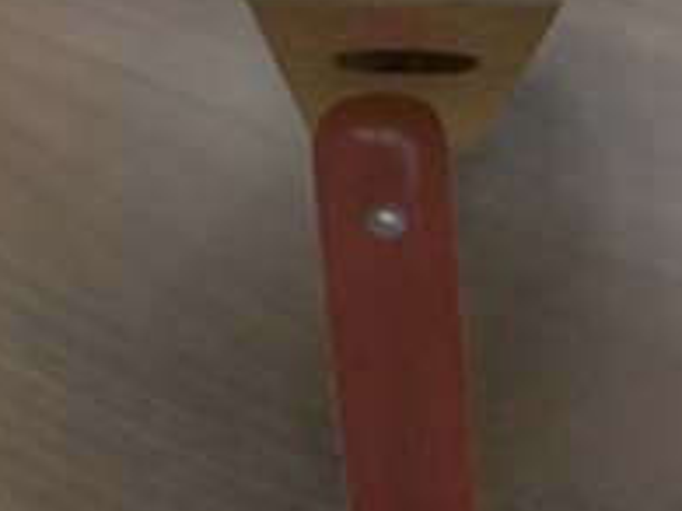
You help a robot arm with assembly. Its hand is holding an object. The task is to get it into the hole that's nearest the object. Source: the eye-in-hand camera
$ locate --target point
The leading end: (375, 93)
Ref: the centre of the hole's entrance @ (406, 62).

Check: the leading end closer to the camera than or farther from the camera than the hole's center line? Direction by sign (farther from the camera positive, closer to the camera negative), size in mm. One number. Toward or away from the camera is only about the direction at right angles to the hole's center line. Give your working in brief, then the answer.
Leading end at (375, 93), hole at (406, 62)
Gap along the axis ≈ 2.7 mm
Pushed straight in, it lands at (376, 72)
Its miss has a component of 11.2 px farther from the camera
Scale that way ≈ 1.92 px/mm
Offset = 11.2 / 1.92 = 5.8 mm
Answer: +5.8
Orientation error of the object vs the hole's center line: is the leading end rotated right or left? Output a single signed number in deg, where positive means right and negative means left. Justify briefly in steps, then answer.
Leading end at (375, 93)
30 mm back along its center line: (394, 329)
If it were straight, that would be at (368, 330)
The difference has a component of 25.8 px right
At about 8.32 px/mm, that's 25.8 / 8.32 = 3.1 mm
Its rear end leans asin(3.1 / 30) = 6° that way, so its leading end points left
Answer: -6
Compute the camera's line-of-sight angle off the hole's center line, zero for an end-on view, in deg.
76°
